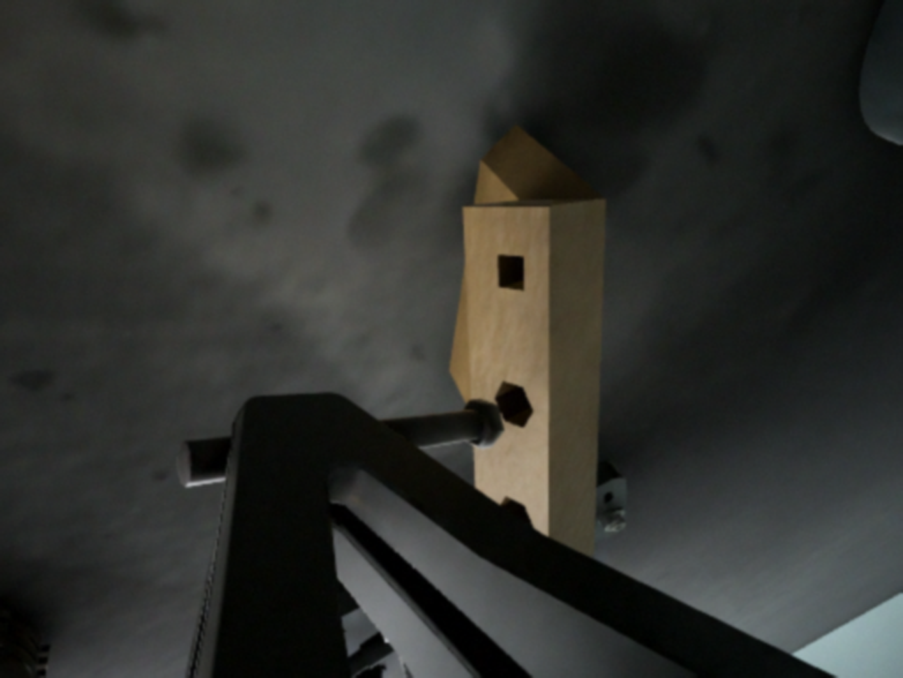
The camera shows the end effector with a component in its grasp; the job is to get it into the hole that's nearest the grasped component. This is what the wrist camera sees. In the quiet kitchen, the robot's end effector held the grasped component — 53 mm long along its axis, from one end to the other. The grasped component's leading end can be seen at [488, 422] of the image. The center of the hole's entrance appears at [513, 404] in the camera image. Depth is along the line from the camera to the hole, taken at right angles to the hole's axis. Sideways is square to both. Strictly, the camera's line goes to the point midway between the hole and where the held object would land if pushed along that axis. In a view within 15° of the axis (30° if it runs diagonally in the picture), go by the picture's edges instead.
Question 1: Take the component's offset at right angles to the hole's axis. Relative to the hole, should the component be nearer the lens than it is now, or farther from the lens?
Farther
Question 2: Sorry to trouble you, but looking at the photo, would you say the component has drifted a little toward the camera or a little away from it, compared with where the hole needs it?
toward
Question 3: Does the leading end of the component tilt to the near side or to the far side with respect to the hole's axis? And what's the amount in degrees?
Far side, 7 deg
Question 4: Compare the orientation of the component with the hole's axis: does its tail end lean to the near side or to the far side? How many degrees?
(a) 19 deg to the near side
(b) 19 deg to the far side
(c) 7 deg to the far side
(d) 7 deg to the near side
d
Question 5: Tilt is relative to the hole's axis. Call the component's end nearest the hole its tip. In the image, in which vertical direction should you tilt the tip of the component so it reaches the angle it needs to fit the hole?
Up
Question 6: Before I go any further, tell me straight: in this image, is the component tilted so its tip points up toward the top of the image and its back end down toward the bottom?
No
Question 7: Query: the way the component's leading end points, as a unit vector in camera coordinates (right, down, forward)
[0.74, 0.02, 0.68]
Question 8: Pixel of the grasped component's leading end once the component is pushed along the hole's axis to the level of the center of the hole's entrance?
[526, 402]
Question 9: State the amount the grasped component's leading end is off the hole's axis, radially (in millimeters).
4 mm
